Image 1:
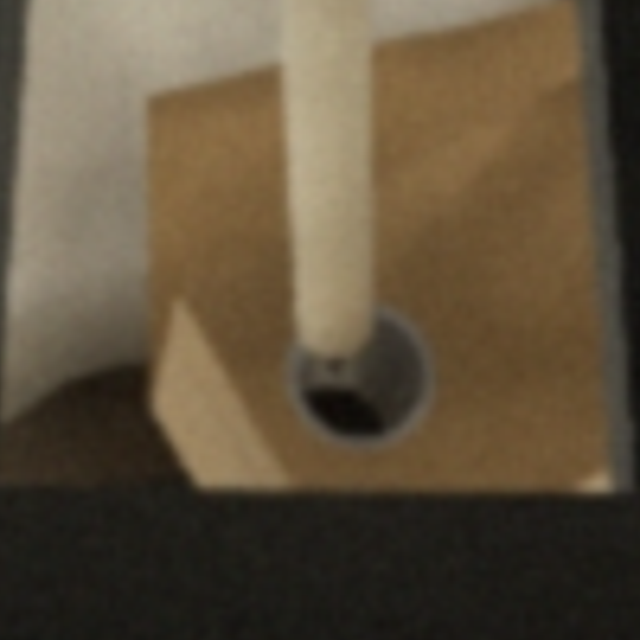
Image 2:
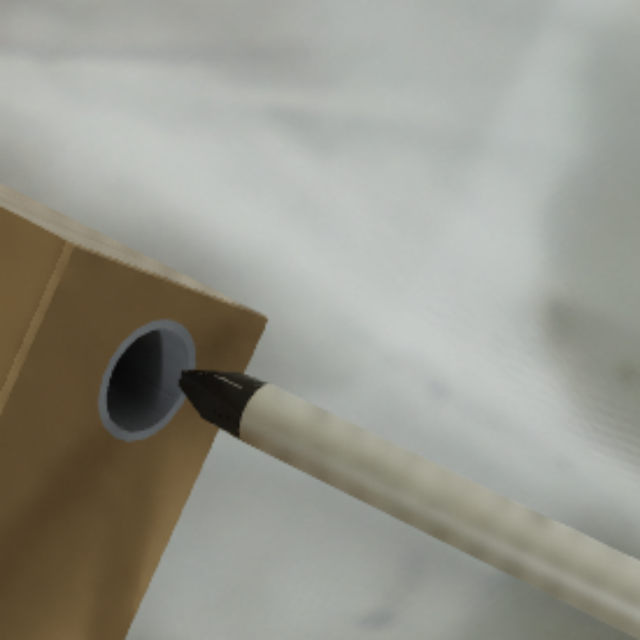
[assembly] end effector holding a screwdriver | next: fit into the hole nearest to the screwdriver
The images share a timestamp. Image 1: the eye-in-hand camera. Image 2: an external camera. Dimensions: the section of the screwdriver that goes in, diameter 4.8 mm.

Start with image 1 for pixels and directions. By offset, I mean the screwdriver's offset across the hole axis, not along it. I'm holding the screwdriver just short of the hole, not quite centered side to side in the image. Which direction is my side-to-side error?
Leftward.
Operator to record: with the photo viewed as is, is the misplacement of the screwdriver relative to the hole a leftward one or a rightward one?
Leftward
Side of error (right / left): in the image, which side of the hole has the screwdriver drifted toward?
Left
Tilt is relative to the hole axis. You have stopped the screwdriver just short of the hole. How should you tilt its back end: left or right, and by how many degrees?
Right, 6°
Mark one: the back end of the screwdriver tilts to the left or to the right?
left
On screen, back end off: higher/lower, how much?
Higher, 9°
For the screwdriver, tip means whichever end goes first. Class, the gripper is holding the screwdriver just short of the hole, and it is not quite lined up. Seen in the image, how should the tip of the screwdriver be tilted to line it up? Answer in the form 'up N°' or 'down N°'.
up 9°
